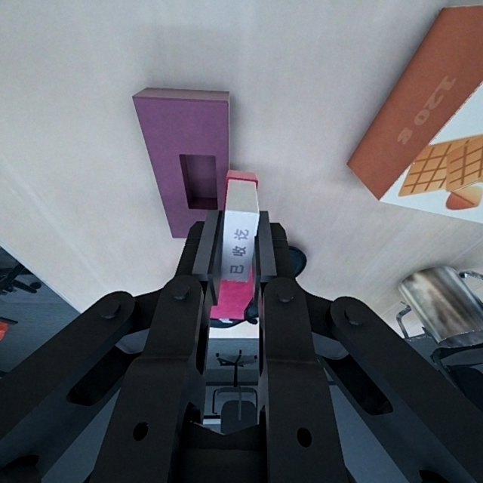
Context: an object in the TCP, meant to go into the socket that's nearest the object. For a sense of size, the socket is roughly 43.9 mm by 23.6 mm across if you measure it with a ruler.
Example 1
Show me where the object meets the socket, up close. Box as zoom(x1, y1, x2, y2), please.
zoom(180, 100, 390, 310)
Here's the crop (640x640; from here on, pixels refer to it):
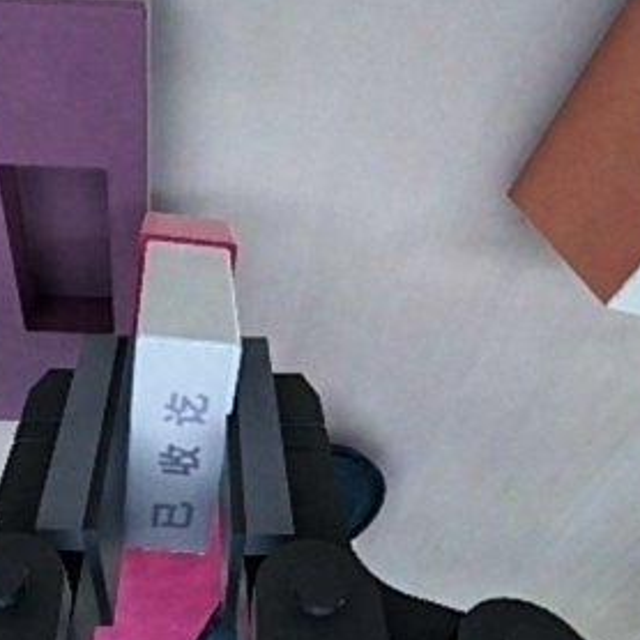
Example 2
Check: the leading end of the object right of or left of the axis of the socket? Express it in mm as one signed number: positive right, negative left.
+28
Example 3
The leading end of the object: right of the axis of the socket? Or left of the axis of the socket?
Right
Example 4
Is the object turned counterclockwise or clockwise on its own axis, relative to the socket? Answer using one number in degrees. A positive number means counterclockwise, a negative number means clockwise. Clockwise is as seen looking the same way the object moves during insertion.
-4
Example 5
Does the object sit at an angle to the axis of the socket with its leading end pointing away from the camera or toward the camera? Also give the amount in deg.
Away, 16°
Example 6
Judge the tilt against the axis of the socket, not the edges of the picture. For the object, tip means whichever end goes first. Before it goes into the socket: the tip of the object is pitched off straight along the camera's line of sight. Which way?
Away from the lens
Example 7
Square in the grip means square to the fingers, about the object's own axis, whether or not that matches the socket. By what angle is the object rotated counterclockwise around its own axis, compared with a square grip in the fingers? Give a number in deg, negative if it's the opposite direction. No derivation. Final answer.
-6
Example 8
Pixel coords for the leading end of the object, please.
[178, 303]
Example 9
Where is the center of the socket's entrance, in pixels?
[61, 258]
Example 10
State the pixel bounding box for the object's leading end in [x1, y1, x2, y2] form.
[133, 211, 230, 384]
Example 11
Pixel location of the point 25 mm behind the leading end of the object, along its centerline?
[178, 345]
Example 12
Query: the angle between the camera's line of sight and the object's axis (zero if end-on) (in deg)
18°
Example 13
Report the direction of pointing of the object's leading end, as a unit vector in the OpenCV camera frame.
[0.00, -0.49, 0.87]
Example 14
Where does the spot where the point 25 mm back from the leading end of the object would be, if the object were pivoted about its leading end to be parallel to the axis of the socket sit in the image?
[179, 377]
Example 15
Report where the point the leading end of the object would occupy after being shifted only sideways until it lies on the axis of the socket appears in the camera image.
[52, 296]
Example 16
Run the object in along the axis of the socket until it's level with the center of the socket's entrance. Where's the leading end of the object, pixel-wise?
[178, 266]
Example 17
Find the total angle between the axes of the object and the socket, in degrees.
17°
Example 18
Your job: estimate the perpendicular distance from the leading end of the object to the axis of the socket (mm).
28 mm
